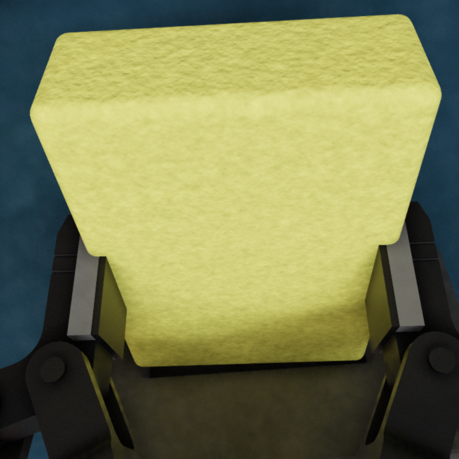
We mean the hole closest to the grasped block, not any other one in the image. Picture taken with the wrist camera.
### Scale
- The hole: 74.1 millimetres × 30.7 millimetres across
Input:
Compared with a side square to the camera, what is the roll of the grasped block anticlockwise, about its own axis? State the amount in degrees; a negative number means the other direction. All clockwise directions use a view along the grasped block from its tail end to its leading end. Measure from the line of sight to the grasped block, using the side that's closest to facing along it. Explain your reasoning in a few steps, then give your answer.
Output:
Across its leading end, its midline runs from (140, 331) to (356, 324)
Square to the camera, that would run from (140, 333) to (356, 321)
So it's rolled about 1° clockwise
=> -1
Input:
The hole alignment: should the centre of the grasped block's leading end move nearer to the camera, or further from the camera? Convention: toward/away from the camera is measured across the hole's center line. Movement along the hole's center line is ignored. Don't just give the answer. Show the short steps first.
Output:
Leading end at (247, 328), hole at (253, 325)
Gap along the axis ≈ 1.9 mm
Pushed straight in, it lands at (248, 330)
Its miss has a component of 4.3 px nearer to the camera
Scale that way ≈ 2.76 px/mm
Offset = 4.3 / 2.76 = 1.6 mm
=> further
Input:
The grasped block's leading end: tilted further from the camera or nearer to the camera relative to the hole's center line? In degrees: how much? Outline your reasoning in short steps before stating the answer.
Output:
If it were straight, the grasped block would be seen about 28° from end-on
It's seen about 29° from end-on
Its tail end leans 29 - 28 = 1° further from the camera, so its leading end points nearer to the camera
=> 1 degree nearer
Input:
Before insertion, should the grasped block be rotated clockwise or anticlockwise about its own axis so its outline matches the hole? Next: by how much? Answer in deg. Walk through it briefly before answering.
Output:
Across its leading end, its midline runs from (140, 331) to (356, 324)
Matched to the hole, that would run from (140, 334) to (356, 321)
So it's rolled about 2° clockwise
=> 2 degrees anticlockwise
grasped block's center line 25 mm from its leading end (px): (245, 284)
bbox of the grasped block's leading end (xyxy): [136, 289, 363, 369]
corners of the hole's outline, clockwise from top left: (143, 294), (358, 277), (377, 362), (137, 378)
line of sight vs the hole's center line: 29 degrees
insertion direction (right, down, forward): [0.09, 0.62, 0.78]
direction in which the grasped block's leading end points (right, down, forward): [0.06, 0.64, 0.77]
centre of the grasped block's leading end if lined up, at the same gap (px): (252, 323)
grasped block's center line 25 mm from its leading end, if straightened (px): (242, 285)
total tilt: 2 degrees
